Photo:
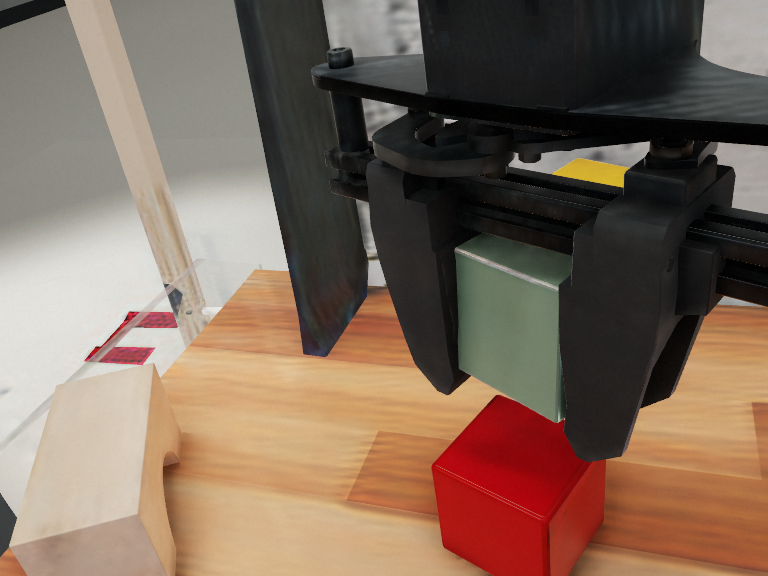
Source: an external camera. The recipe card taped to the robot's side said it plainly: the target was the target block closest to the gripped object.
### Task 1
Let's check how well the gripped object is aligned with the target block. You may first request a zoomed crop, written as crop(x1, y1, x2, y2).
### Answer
crop(308, 60, 768, 520)
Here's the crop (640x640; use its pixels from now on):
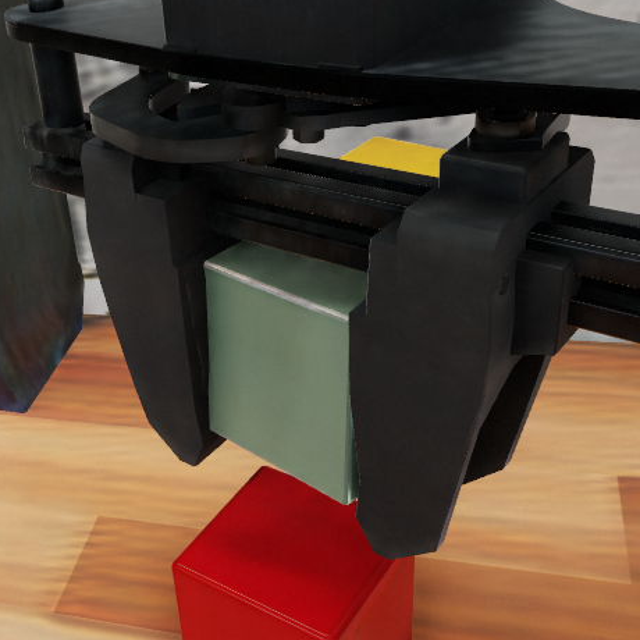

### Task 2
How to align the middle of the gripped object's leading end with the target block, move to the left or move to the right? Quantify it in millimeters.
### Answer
left, 7.1 mm

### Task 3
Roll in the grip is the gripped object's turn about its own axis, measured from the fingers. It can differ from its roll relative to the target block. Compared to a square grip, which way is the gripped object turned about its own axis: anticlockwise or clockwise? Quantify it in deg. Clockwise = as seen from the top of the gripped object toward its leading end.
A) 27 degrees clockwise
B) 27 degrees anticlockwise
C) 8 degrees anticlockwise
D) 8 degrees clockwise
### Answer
D

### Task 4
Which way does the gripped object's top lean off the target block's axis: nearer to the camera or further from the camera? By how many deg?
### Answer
further, 5 degrees

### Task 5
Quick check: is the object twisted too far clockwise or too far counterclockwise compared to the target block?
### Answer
clockwise

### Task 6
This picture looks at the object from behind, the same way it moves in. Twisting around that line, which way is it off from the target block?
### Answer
Clockwise.

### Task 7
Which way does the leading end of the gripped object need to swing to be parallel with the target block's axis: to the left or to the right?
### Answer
right
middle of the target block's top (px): (292, 541)
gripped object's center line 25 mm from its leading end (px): (336, 273)
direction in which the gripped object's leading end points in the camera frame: [0.09, 0.89, 0.45]
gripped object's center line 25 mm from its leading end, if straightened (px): (329, 280)
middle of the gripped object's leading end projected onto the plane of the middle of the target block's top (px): (336, 540)
